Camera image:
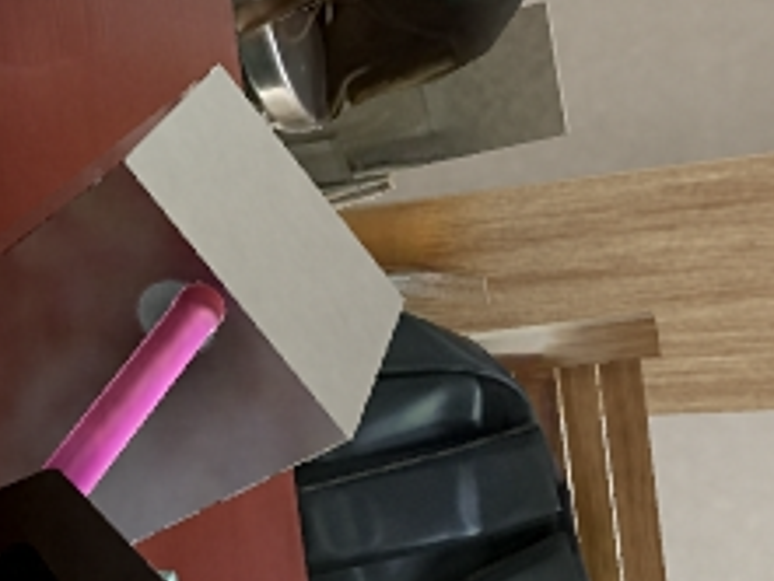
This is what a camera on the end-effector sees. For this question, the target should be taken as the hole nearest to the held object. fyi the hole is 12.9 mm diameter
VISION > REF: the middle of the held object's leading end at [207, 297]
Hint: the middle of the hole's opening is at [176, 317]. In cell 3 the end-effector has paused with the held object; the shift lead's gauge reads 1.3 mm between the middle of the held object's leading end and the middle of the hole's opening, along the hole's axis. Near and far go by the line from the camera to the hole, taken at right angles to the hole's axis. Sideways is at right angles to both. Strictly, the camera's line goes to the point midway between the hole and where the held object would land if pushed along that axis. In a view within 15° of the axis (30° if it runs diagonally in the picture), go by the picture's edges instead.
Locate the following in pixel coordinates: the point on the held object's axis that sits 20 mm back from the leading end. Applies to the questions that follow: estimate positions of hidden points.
[137, 387]
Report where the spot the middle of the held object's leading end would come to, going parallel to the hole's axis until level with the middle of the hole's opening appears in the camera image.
[210, 293]
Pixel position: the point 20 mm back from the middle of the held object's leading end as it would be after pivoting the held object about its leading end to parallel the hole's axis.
[163, 363]
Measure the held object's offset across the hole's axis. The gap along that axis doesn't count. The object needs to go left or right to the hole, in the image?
Left
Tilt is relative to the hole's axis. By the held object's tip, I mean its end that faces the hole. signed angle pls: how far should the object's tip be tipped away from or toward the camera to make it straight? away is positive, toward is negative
+22°
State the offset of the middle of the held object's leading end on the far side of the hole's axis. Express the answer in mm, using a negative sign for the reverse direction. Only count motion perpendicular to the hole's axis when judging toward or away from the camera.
-7.5
